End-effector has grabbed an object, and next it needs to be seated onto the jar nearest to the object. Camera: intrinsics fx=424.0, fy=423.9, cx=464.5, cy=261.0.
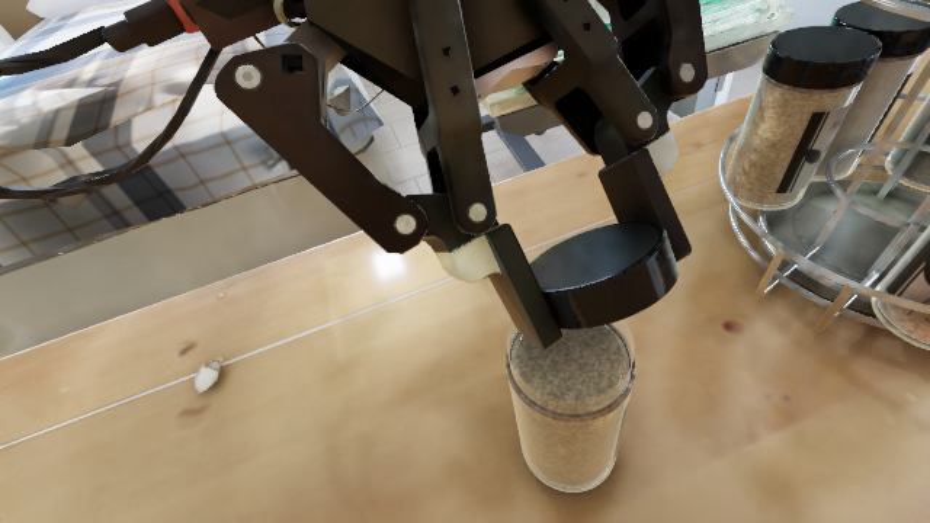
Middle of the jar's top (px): [568, 341]
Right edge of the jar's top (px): [635, 348]
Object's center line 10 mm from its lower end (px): [591, 260]
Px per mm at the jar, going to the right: 3.2
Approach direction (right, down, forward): [0.17, 0.68, 0.72]
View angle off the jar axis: 32°
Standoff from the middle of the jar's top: 0.014 m
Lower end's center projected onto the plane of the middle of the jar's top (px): [599, 314]
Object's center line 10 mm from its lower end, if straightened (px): [603, 266]
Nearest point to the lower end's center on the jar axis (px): [568, 315]

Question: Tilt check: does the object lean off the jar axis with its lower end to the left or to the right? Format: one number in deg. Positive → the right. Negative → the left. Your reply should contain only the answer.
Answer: 22

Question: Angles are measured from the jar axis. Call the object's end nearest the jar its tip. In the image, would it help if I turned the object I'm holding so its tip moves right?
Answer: No

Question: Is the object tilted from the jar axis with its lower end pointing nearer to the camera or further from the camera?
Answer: Nearer

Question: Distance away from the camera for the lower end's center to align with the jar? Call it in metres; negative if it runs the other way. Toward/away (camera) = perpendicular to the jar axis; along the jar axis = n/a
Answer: -0.012

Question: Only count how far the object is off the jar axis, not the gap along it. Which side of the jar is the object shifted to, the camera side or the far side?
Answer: The far side, 12 mm.
